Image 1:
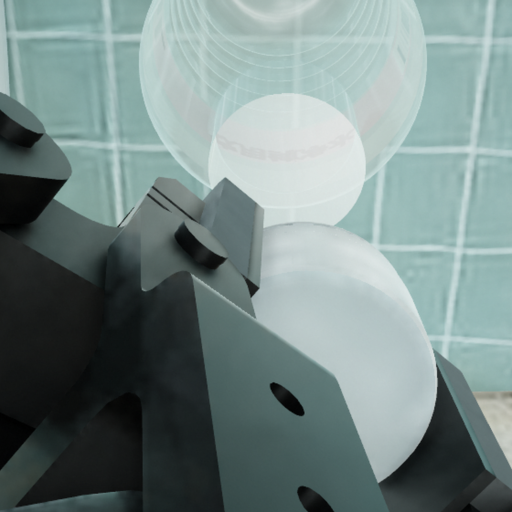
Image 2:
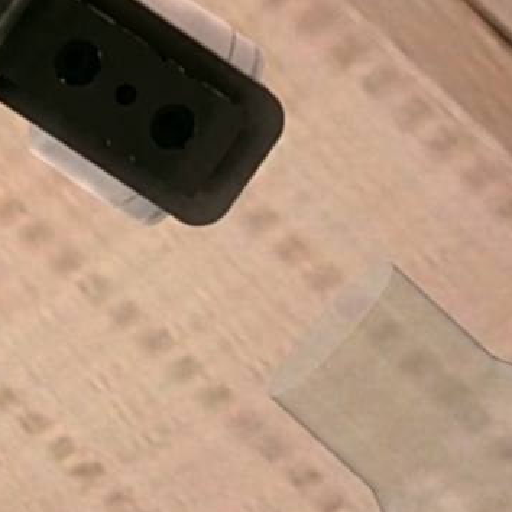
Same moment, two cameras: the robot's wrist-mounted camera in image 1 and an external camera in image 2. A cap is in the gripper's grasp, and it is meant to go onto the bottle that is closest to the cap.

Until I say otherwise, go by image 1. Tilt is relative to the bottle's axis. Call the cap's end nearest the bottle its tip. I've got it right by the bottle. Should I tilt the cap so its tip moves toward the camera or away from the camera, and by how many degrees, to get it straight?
Tip toward the camera, 11°
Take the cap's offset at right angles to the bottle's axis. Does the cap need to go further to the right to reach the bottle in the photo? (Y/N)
N
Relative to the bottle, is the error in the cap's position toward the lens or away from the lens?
Away from the lens
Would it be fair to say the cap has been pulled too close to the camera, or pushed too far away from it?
pushed
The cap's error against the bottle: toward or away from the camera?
Away
